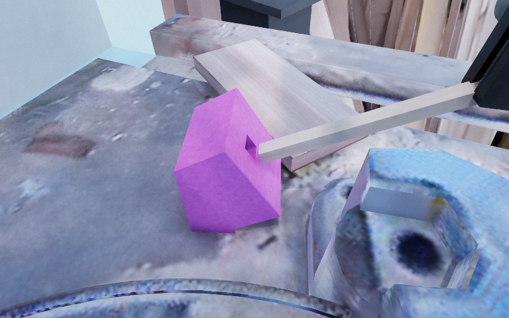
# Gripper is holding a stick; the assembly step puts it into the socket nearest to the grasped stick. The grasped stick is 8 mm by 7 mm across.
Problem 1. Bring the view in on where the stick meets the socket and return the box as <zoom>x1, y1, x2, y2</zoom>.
<zoom>210, 120, 310, 220</zoom>
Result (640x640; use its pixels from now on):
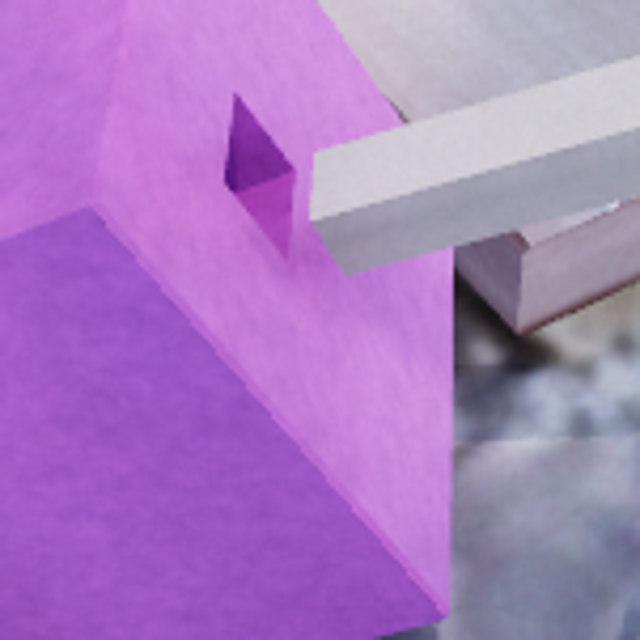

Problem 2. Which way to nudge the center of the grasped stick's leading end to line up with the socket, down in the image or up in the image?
Up

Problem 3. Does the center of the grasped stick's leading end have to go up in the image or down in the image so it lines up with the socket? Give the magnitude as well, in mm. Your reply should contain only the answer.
Up, 5.0 mm

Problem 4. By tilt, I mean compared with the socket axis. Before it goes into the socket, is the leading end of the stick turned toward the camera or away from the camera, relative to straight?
toward

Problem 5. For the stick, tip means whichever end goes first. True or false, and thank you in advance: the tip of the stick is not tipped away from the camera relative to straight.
True

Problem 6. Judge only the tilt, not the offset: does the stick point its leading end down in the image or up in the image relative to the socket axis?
Up

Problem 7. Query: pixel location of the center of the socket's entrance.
(261, 175)

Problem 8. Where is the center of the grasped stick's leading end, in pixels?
(329, 214)

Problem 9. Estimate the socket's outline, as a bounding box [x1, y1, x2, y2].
[223, 90, 295, 262]

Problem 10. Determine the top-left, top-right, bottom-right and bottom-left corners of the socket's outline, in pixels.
(235, 90), (295, 170), (287, 262), (223, 182)

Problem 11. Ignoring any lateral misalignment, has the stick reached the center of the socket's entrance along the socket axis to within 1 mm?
No

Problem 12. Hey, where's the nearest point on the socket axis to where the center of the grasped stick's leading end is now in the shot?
(308, 157)

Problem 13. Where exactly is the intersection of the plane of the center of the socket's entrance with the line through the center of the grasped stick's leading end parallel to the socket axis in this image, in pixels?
(282, 232)
